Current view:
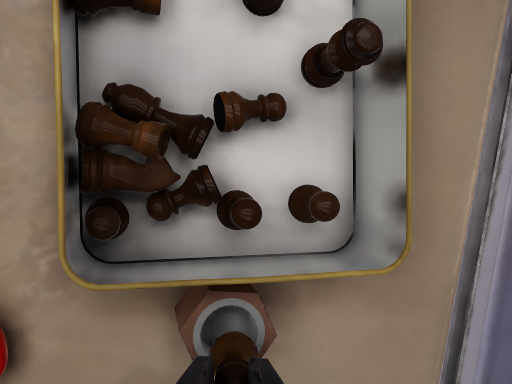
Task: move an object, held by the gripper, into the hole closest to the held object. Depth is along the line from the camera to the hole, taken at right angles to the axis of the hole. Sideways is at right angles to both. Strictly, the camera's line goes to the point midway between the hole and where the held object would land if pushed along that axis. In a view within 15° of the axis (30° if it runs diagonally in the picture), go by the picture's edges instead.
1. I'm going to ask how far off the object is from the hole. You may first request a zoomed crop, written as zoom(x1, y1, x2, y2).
zoom(160, 234, 310, 384)
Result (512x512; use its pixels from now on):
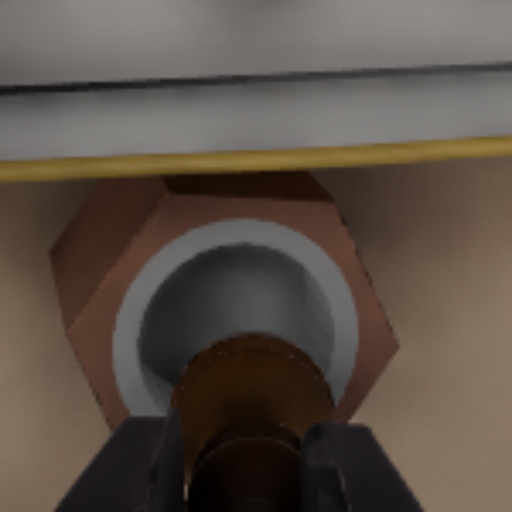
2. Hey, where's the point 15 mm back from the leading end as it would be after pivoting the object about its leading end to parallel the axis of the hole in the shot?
(280, 463)
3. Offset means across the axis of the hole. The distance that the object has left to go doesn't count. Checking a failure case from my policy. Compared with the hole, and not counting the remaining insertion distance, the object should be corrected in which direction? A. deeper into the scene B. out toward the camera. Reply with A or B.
B
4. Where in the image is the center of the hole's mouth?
(237, 342)
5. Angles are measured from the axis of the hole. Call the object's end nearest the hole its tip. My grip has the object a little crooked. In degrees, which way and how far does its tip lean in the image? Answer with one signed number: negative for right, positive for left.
-9°
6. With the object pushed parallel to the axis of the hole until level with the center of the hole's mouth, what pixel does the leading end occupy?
(236, 374)
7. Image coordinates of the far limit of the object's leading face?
(286, 475)
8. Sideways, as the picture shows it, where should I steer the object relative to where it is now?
Further right
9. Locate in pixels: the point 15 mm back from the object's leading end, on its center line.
(253, 467)
